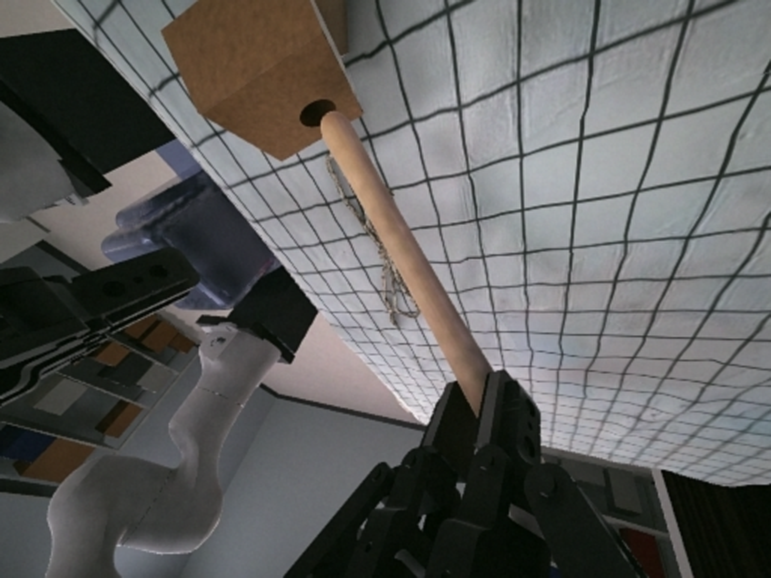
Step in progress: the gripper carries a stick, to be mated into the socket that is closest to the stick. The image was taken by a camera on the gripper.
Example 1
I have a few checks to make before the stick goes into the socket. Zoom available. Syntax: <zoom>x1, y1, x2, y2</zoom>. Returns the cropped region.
<zoom>180, 0, 460, 280</zoom>
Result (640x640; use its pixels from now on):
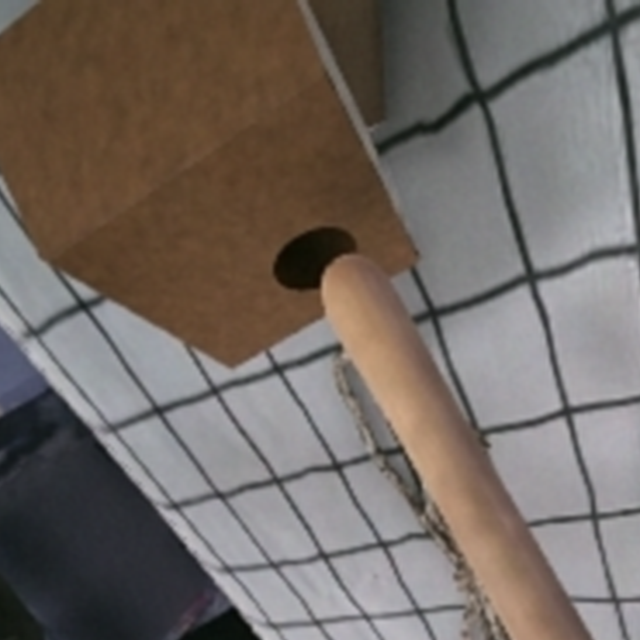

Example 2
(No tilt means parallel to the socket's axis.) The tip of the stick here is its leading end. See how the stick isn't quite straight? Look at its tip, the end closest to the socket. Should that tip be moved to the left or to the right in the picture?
Right

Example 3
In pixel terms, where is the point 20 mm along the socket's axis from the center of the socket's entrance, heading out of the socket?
(347, 333)

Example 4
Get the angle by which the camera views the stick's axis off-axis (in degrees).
50

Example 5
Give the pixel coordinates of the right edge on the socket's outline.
(356, 242)

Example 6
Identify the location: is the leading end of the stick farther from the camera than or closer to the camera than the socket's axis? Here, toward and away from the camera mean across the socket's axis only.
closer

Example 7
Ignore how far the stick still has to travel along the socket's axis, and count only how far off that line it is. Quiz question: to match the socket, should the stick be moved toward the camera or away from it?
Away from it

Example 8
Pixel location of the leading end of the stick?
(345, 276)

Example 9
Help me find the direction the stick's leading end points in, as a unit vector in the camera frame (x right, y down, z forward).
[-0.47, -0.87, 0.12]

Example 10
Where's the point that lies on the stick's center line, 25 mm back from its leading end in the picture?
(393, 361)

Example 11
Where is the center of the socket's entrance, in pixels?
(316, 260)

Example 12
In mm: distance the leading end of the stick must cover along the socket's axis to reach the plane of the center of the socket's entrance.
14.8 mm

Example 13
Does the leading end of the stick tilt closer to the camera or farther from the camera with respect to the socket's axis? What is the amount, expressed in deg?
11 degrees farther

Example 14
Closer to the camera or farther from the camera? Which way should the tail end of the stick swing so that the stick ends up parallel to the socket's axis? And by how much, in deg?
11 degrees farther

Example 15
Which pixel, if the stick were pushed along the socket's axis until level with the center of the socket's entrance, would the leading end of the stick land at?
(320, 216)
